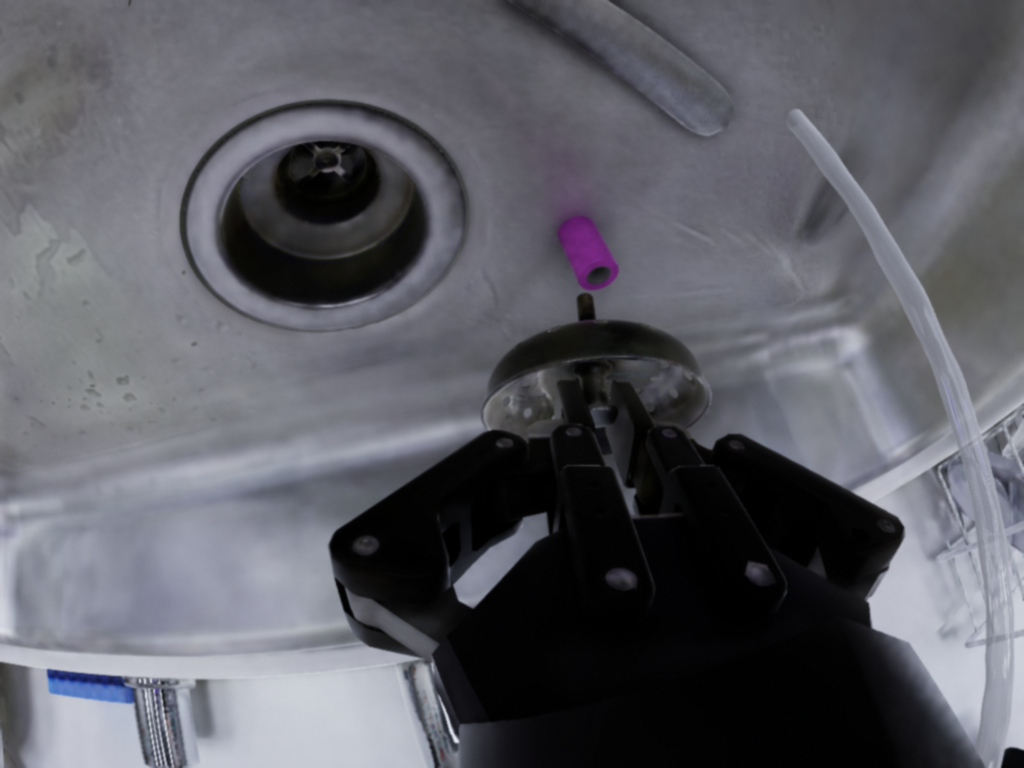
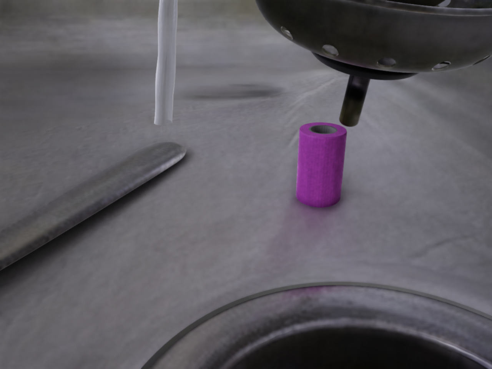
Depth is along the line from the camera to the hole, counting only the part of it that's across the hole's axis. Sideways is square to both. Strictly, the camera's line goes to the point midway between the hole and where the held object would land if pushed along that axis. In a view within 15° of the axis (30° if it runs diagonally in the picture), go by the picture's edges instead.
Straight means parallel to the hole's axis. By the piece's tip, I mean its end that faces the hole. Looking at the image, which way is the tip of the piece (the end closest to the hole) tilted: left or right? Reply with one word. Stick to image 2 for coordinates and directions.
left

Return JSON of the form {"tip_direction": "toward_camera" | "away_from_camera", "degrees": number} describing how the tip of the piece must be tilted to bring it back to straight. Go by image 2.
{"tip_direction": "toward_camera", "degrees": 12}

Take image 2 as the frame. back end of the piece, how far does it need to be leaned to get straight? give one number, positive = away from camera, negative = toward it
+12°

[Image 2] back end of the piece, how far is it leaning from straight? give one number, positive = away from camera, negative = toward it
-12°

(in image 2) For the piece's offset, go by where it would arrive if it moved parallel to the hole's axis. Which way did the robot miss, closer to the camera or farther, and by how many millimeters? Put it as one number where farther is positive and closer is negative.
-4 mm

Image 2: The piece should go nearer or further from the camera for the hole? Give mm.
Further, 4 mm.

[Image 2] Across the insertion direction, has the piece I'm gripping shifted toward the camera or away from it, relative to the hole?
It has shifted toward the camera.

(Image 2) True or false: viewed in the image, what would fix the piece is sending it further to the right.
False

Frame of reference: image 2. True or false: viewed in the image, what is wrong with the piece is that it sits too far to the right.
True

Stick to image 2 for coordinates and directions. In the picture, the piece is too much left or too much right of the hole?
Too much right
